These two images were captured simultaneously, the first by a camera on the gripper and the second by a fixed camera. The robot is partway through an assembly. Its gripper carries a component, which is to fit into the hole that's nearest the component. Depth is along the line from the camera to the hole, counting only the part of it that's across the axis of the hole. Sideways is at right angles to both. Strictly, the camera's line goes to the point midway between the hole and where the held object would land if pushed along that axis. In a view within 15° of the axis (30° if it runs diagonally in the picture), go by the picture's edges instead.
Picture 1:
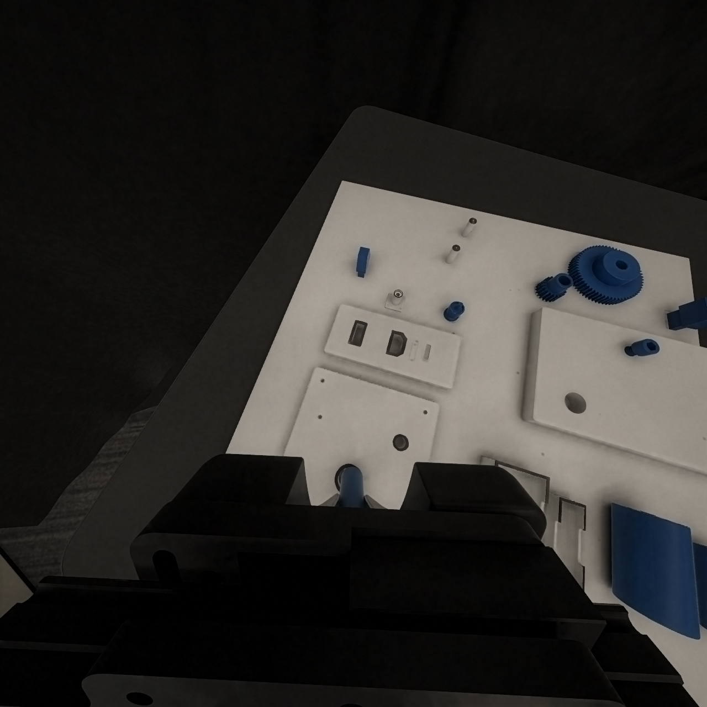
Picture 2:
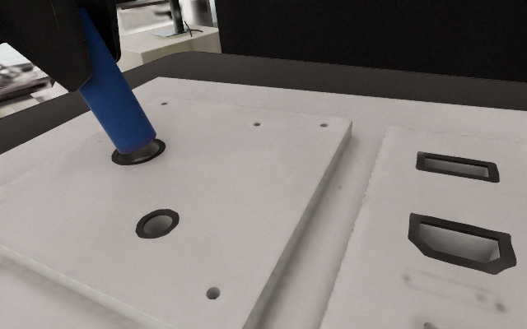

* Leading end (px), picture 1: [352, 477]
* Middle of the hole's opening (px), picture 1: [348, 479]
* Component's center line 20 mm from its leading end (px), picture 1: [351, 493]
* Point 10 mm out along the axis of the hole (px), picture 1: [348, 483]
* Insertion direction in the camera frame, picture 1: [0.01, 0.28, 0.96]
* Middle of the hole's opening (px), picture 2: [138, 150]
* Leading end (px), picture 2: [138, 143]
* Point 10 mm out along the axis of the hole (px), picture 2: [131, 129]
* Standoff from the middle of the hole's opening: 5.2 mm
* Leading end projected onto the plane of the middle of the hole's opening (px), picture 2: [142, 154]
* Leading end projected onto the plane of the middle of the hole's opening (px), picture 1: [352, 475]
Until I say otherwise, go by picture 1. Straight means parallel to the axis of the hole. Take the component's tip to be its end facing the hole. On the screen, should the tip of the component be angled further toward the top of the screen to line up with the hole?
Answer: No
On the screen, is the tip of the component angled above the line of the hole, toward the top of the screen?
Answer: Yes
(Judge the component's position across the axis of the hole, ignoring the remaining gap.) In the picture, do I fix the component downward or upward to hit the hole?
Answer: Fix it downward in the picture.
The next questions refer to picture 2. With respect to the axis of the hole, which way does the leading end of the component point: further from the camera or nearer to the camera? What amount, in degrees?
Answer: Nearer, 9°
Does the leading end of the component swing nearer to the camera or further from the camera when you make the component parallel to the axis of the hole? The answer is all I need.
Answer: Further
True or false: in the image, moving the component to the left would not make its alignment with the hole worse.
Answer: True
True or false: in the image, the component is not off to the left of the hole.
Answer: True
